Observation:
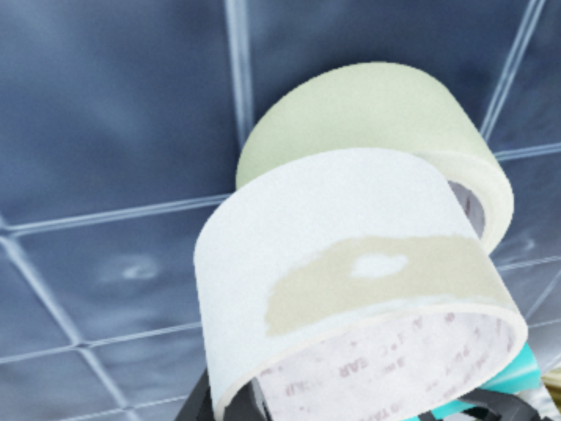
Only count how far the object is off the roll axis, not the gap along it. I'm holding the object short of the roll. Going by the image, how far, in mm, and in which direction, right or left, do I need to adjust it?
18.3 mm, right

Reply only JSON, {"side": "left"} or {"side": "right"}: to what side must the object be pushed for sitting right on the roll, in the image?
{"side": "right"}

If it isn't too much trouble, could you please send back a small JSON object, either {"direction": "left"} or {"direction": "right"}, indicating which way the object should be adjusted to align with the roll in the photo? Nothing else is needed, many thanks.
{"direction": "right"}

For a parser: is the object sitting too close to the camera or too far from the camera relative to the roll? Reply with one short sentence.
It is too close to the camera.
